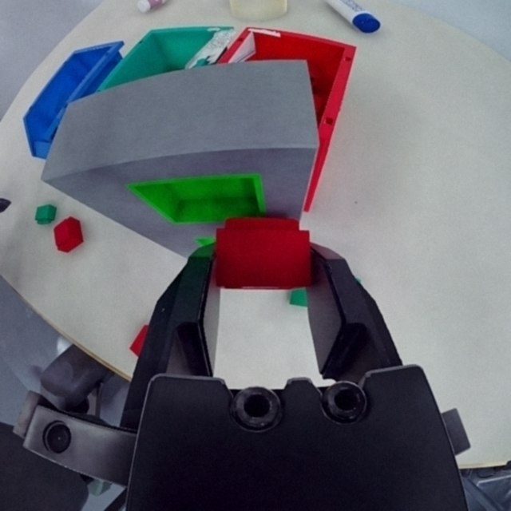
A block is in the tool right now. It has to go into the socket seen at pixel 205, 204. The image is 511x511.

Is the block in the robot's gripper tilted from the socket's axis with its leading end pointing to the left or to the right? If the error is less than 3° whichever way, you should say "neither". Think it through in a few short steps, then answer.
Leading end at x=260, y=227
20 mm back along its center line: x=260, y=279
If it were straight, that would be at x=260, y=279
The difference has a component of 0.3 px to the right
At about 2.66 px/mm, that's 0.3 / 2.66 = 0.1 mm
Its rear end leans asin(0.1 / 20) = 0° that way
Answer: neither
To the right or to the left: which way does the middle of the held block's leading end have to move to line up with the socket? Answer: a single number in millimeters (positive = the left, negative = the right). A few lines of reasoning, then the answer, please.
Leading end at x=260, y=227, socket at x=205, y=204
Gap along the axis ≈ 4.1 mm
Pushed straight in, it lands at x=260, y=217
Its miss has a component of 55.8 px to the right
Scale that way ≈ 2.73 px/mm
Offset = 55.8 / 2.73 = 20.4 mm
Answer: 20.4
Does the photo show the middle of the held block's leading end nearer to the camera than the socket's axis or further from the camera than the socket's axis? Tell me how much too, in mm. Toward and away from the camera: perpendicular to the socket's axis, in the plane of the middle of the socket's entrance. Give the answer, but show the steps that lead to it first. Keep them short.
Leading end at x=260, y=227, socket at x=205, y=204
Gap along the axis ≈ 4.1 mm
Pushed straight in, it lands at x=260, y=217
Its miss has a component of 11.6 px further from the camera
Scale that way ≈ 0.93 px/mm
Offset = 11.6 / 0.93 = 12.5 mm
Answer: 12.5 mm further
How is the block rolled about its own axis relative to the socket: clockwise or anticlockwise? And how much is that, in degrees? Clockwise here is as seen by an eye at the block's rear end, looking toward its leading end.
7° clockwise
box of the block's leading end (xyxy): [224, 216, 301, 236]
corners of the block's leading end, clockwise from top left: x=224, y=216, x=301, y=218, x=288, y=236, x=228, y=235
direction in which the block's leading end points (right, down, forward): [0.01, -0.99, 0.16]
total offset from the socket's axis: 23.9 mm
